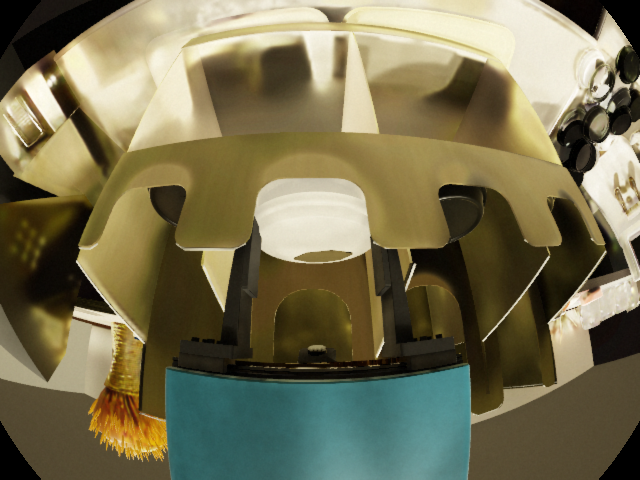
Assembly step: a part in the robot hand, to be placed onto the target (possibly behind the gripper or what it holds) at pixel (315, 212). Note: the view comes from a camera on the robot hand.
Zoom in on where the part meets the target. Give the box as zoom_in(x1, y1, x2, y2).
zoom_in(220, 130, 440, 350)
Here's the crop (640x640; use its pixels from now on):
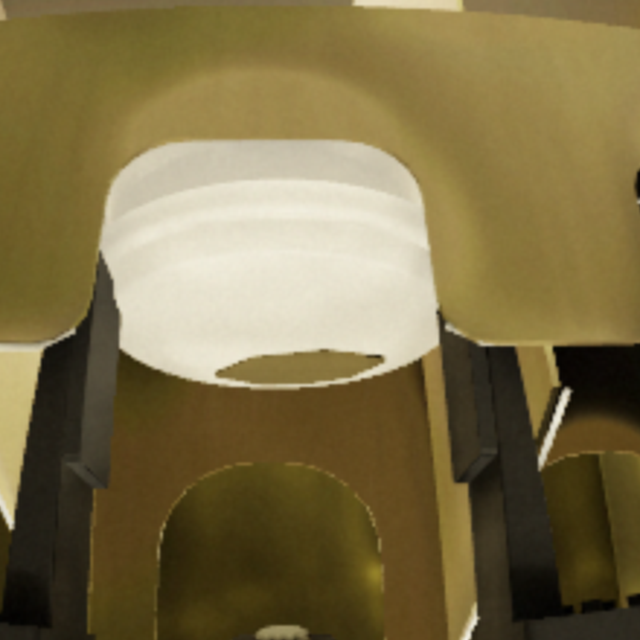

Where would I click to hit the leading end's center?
(278, 288)

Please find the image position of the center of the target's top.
(276, 239)

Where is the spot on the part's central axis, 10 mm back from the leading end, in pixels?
(278, 327)

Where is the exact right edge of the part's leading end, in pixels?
(469, 287)

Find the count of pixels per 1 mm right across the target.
4.0

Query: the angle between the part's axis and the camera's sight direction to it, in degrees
64 degrees

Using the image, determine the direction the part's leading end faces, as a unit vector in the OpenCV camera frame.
[-0.02, -0.92, 0.39]

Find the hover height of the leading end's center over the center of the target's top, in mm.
16.5 mm

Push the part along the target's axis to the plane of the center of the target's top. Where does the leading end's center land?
(277, 231)

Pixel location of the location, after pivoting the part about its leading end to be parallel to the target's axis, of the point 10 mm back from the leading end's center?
(278, 325)

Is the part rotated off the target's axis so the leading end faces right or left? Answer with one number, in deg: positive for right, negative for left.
0

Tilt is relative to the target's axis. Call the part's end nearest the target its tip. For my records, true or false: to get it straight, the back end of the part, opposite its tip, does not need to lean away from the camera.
True

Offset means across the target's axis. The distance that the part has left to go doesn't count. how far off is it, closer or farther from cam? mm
closer, 3.3 mm

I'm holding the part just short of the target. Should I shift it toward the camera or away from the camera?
I should shift it away from the camera.

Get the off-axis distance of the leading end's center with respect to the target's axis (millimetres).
3.4 mm
